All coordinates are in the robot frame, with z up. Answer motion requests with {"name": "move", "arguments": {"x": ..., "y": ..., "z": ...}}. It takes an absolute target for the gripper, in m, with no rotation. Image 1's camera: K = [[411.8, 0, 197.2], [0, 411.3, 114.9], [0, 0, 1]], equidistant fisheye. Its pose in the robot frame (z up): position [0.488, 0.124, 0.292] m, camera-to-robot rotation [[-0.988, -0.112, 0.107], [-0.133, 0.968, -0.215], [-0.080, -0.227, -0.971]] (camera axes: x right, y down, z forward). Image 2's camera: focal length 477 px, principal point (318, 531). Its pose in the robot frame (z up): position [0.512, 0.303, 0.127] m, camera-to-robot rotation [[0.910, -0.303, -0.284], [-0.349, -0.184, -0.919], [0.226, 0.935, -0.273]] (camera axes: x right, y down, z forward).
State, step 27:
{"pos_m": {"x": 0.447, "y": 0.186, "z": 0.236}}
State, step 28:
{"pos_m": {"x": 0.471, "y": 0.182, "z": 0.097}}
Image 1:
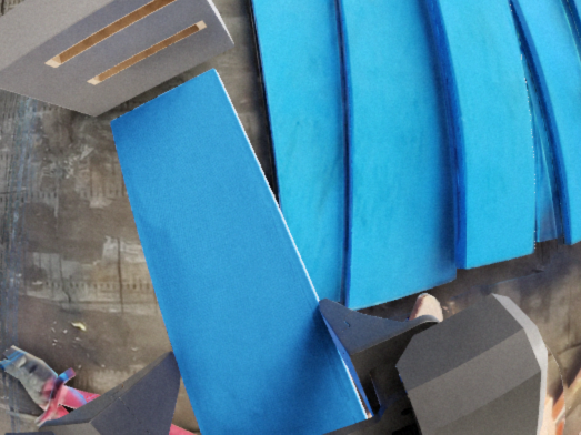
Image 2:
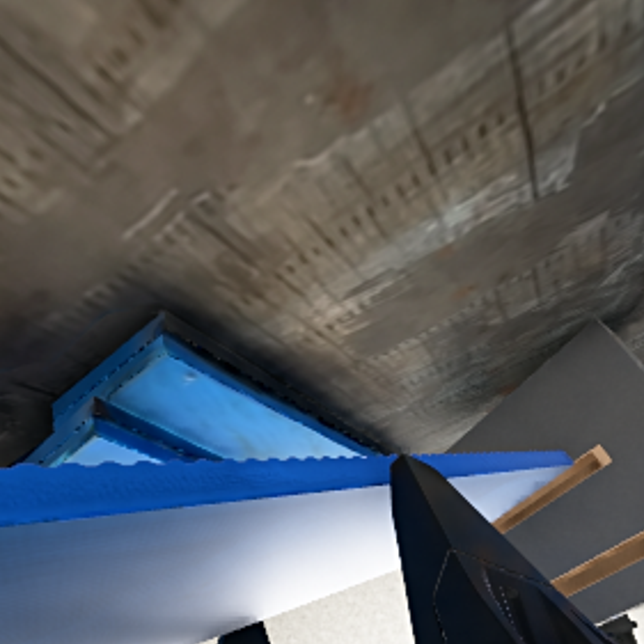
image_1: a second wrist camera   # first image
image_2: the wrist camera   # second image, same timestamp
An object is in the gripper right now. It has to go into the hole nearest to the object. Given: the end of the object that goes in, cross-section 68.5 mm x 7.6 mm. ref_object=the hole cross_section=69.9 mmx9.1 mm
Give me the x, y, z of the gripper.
{"x": 0.471, "y": 0.182, "z": 0.097}
